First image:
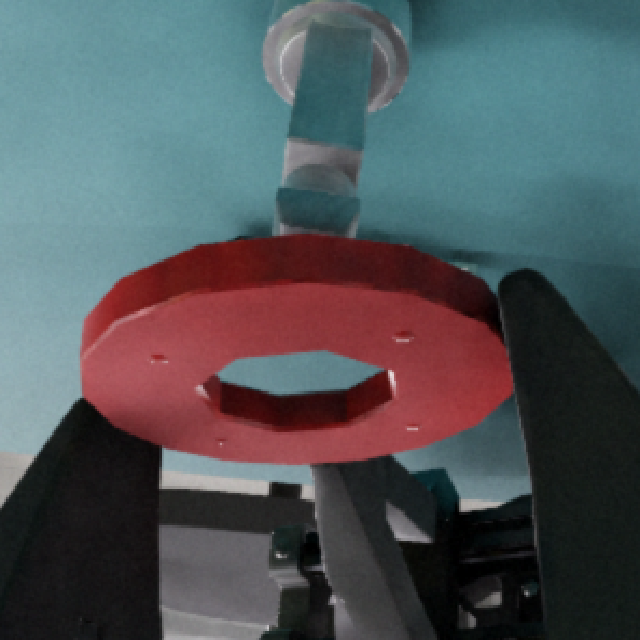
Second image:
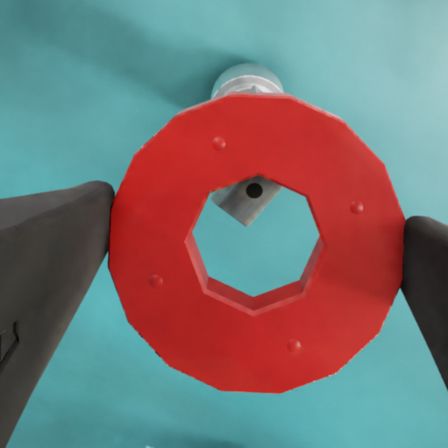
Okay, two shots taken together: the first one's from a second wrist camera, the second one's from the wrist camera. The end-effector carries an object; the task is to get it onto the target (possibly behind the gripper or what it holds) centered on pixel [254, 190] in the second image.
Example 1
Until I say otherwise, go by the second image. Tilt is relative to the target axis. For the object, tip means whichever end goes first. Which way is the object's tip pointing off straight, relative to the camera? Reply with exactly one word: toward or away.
away
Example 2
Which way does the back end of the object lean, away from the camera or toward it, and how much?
Toward the camera, 11 degrees.
